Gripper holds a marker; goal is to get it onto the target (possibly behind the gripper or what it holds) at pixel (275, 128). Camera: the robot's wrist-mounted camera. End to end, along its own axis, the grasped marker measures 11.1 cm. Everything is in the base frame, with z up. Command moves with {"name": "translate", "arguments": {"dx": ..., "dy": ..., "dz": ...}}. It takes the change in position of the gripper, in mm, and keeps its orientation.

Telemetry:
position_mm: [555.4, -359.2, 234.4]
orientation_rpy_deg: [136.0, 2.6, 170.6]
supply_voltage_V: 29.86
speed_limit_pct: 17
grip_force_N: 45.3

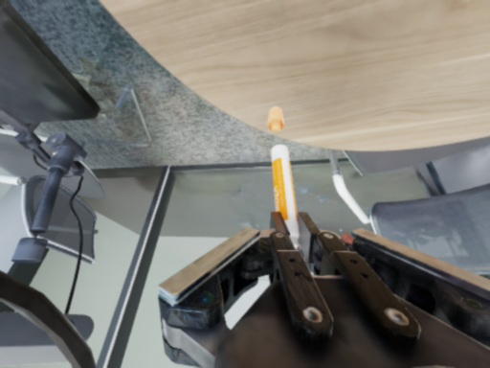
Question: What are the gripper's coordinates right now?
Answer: [555.4, -359.2, 234.4]
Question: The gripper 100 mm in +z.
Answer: {"name": "translate", "arguments": {"dx": 0.0, "dy": 0.0, "dz": 100.0}}
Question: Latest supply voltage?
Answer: 29.86 V
